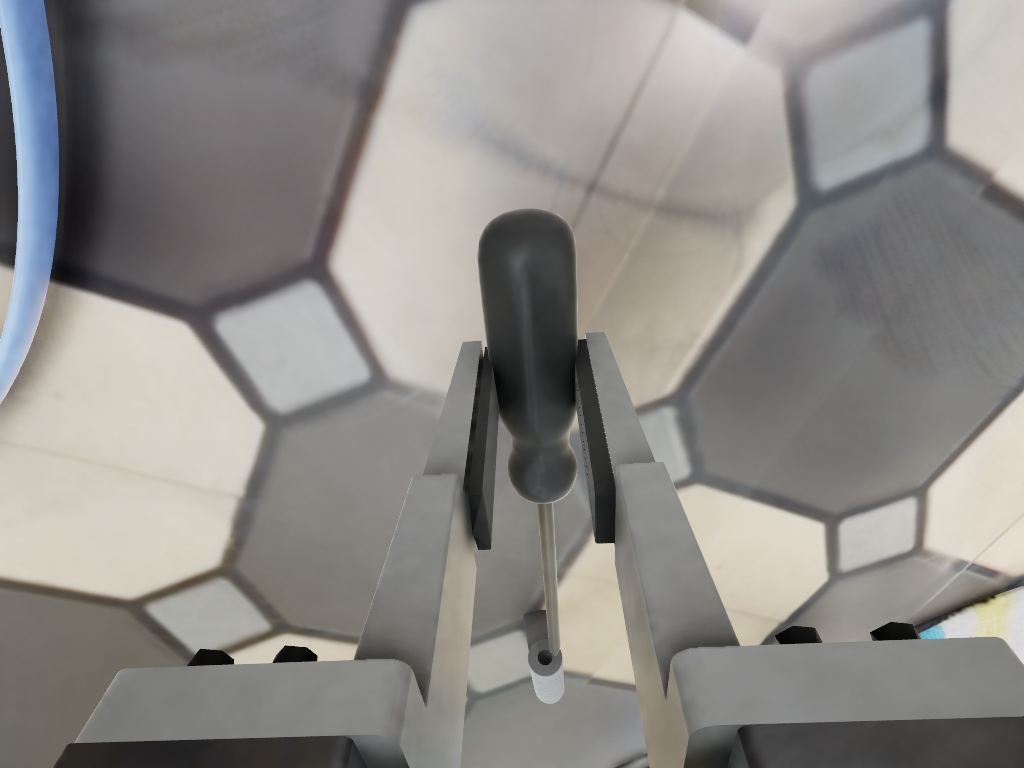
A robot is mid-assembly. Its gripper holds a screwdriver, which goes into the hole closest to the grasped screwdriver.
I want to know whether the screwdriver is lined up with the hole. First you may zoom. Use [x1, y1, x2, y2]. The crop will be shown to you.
[480, 610, 580, 710]
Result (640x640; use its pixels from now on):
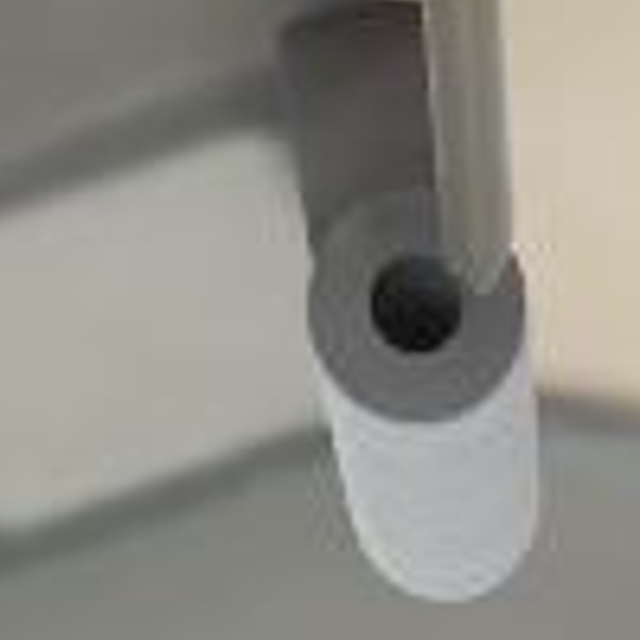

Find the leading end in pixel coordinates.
(483, 285)

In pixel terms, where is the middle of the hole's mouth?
(416, 303)

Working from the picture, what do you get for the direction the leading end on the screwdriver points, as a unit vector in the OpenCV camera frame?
[0.08, 0.74, 0.66]

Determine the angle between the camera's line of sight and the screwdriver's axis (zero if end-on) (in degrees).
22.1

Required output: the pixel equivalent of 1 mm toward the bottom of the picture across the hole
17.7

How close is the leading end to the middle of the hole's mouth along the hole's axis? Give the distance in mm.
Hard to tell from nearly end-on: about 0 to 12 mm. A side view would help.

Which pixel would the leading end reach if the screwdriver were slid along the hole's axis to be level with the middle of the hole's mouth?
(485, 302)

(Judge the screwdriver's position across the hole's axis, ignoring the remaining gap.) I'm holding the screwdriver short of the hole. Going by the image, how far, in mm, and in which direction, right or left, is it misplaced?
4.2 mm, right

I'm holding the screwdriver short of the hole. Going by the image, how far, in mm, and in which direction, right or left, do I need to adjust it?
4.2 mm, left

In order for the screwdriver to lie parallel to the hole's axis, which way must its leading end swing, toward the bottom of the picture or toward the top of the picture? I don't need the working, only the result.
up

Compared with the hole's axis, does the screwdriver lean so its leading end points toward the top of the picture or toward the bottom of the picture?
down
